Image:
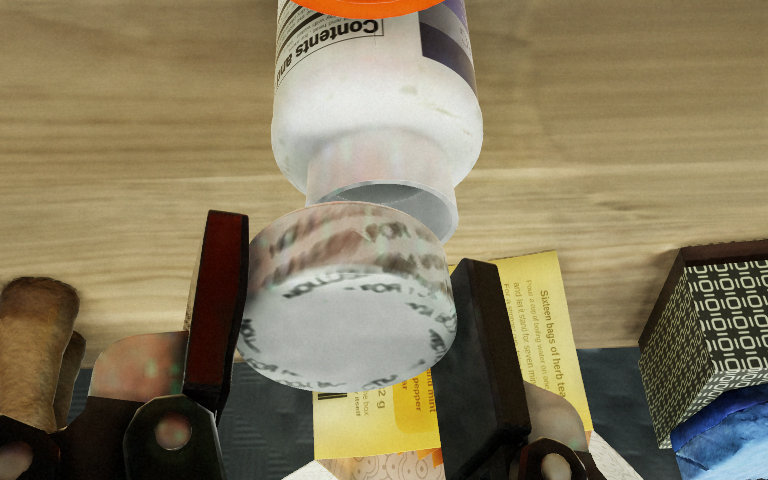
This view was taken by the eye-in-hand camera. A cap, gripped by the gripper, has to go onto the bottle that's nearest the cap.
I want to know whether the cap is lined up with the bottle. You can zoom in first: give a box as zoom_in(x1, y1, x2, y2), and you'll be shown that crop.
zoom_in(70, 20, 530, 480)
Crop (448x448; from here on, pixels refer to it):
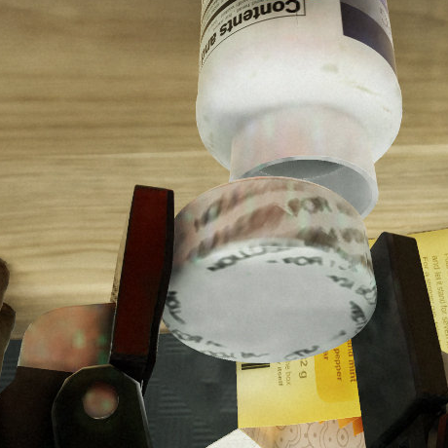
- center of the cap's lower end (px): [268, 239]
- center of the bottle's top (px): [303, 200]
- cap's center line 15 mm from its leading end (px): [270, 303]
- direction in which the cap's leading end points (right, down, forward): [-0.06, -0.76, 0.65]
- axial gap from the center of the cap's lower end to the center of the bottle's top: 10.5 mm
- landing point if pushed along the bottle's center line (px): [267, 195]
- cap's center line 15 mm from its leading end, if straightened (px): [269, 309]
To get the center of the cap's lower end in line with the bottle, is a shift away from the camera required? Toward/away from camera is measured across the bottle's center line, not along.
yes
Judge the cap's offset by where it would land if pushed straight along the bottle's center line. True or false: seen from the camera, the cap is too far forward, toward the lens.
True
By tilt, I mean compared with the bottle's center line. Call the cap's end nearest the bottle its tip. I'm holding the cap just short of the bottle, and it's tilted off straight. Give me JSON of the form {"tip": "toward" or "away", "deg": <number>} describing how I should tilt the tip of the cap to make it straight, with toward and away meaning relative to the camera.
{"tip": "toward", "deg": 8.7}
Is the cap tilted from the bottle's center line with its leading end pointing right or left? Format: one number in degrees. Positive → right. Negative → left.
-0.7
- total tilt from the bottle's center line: 8.7 degrees
